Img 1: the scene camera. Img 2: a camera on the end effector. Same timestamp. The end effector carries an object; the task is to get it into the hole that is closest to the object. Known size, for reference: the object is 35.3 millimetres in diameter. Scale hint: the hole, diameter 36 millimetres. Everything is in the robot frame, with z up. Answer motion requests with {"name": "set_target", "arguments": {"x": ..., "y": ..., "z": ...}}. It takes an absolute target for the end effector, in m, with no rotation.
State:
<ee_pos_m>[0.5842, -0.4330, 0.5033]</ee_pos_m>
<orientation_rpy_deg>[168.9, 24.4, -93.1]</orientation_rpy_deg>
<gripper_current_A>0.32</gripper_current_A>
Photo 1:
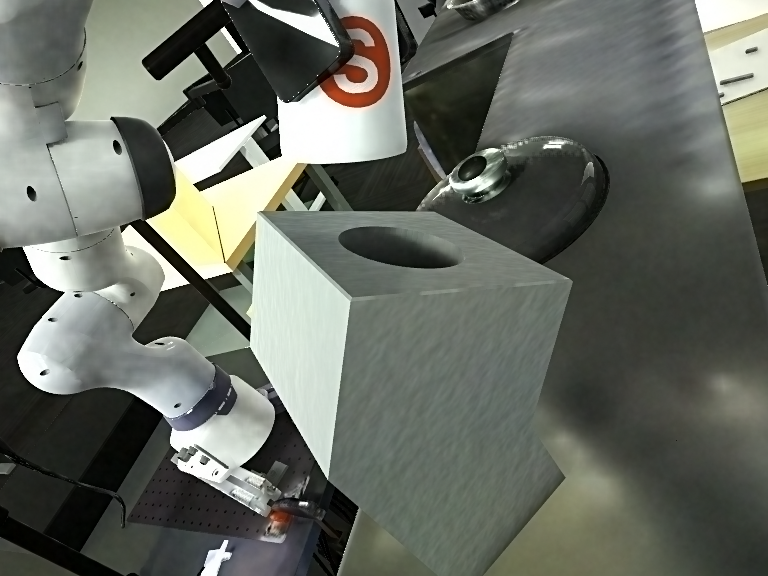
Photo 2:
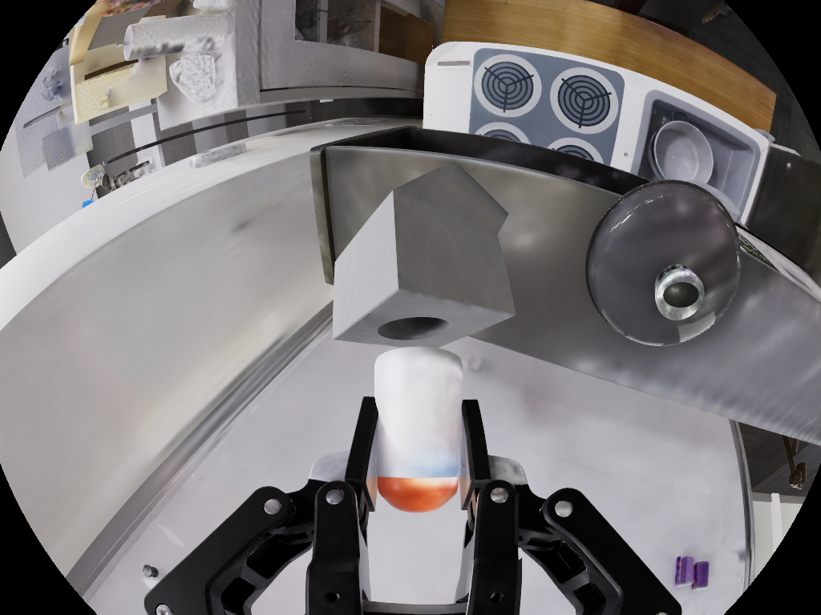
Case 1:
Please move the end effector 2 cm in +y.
{"name": "set_target", "arguments": {"x": 0.5842, "y": -0.4130, "z": 0.5033}}
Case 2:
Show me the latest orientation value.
[168.9, 24.4, -93.1]
